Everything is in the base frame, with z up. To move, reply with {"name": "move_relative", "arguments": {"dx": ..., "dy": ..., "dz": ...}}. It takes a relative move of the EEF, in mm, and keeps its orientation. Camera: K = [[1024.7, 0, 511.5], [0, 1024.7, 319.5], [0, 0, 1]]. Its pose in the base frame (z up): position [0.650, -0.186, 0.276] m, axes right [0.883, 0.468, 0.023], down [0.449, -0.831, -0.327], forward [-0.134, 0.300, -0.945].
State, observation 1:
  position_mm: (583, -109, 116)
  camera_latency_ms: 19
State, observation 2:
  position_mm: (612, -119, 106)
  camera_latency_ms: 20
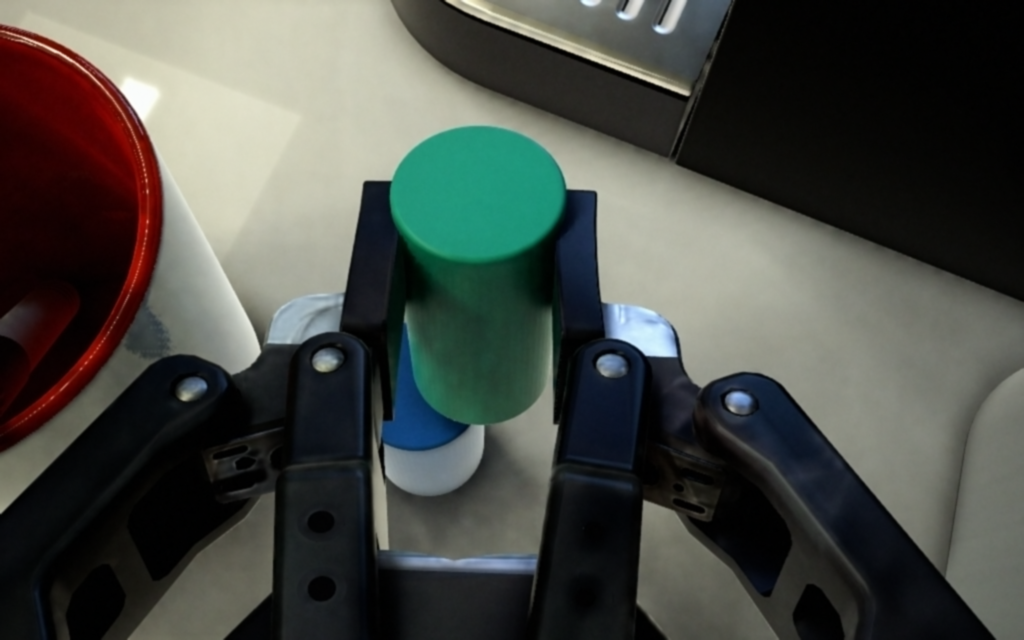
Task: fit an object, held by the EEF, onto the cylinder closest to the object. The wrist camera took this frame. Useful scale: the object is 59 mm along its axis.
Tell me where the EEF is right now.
(612, -119, 106)
